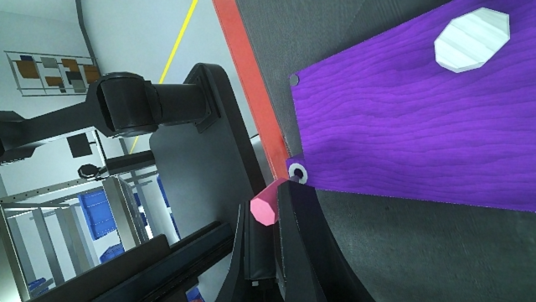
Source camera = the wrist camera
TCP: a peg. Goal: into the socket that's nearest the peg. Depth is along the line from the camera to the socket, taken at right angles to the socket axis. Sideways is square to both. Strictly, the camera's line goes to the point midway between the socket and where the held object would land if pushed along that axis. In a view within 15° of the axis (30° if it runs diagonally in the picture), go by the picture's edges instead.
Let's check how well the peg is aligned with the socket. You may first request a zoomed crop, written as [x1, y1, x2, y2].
[240, 130, 340, 230]
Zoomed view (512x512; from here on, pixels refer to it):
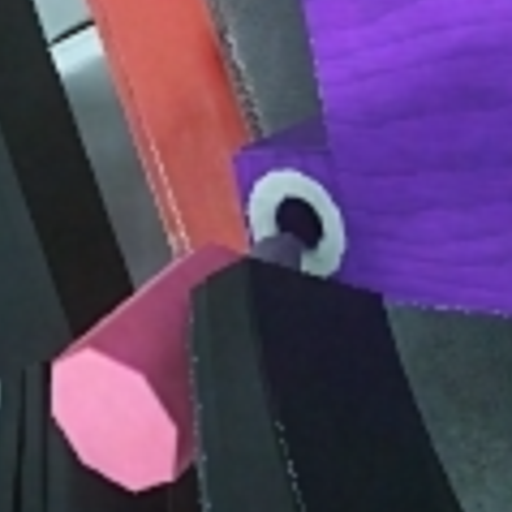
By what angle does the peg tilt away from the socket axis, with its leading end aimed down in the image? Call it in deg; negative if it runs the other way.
-8.6
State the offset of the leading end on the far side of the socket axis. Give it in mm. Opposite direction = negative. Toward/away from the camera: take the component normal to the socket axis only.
-1
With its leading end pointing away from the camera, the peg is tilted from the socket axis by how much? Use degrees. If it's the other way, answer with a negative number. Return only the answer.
+5.5
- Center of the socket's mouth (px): [294, 225]
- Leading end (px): [292, 244]
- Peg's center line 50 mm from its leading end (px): [109, 422]
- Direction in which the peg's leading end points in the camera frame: [0.56, -0.32, 0.76]
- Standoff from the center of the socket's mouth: 4 mm
